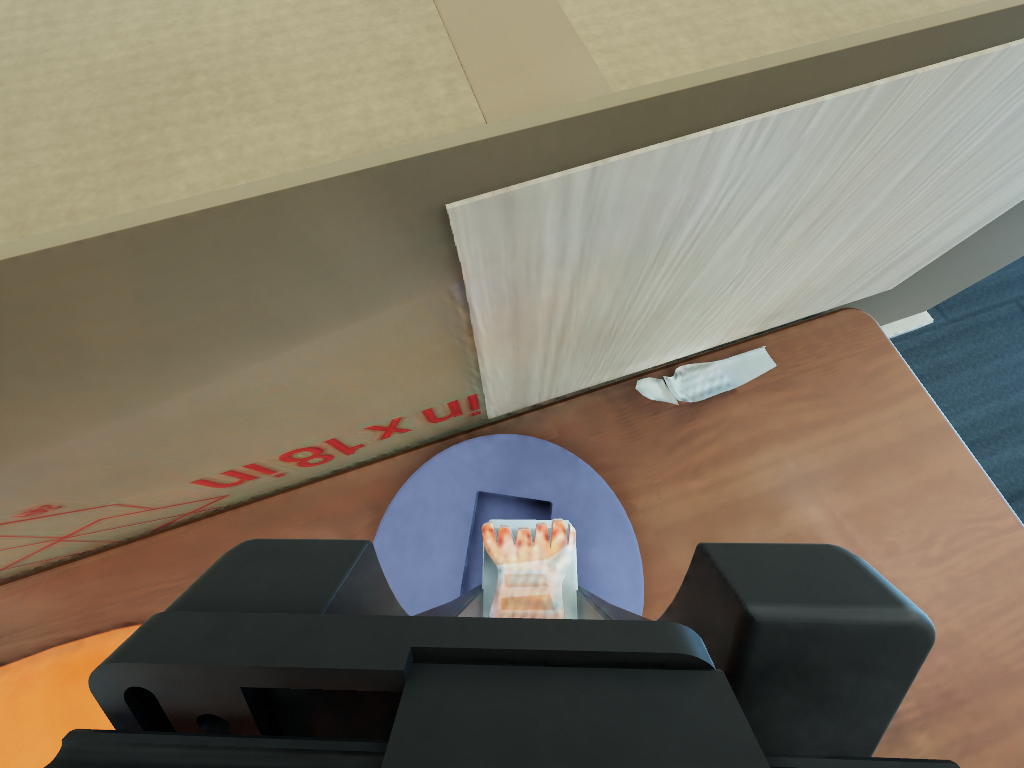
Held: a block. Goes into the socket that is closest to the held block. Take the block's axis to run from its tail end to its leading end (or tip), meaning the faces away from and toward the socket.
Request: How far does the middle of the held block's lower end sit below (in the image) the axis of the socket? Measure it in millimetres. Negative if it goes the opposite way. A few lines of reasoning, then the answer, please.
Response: Leading end at (529, 601), socket at (504, 571)
Gap along the axis ≈ 17.0 mm
Pushed straight in, it lands at (528, 591)
Its miss has a component of 19.7 px toward the bottom of the picture
Scale that way ≈ 2.32 px/mm
Offset = 19.7 / 2.32 = 8.5 mm
Final answer: 8.5
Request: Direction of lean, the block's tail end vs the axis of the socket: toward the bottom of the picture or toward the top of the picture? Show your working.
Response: Leading end at (529, 601)
10 mm back along its center line: (529, 611)
If it were straight, that would be at (530, 608)
The difference has a component of 2.3 px toward the bottom of the picture
At about 2.84 px/mm, that's 2.3 / 2.84 = 0.8 mm
Its tail end leans asin(0.8 / 10) = 5° that way, so its leading end points toward the top of the picture
Final answer: Down
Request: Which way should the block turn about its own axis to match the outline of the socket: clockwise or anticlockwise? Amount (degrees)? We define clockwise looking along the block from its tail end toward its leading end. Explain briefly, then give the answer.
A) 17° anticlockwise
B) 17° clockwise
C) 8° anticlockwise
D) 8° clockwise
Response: Across its leading end, its midline runs from (487, 600) to (571, 602)
Matched to the socket, that would run from (488, 594) to (571, 608)
So it's rolled about 8° anticlockwise
Final answer: D
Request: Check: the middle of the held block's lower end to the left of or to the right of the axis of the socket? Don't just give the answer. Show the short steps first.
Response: Leading end at (529, 601), socket at (504, 571)
Gap along the axis ≈ 17.0 mm
Pushed straight in, it lands at (528, 591)
Its miss has a component of 23.5 px to the right
Scale that way ≈ 2.06 px/mm
Offset = 23.5 / 2.06 = 11.4 mm
Final answer: Right
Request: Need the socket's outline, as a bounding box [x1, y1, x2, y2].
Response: [450, 490, 552, 664]
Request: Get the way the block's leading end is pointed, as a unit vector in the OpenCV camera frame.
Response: [0.04, 0.23, 0.97]
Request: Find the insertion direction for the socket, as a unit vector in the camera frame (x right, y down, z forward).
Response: [0.01, 0.31, 0.95]
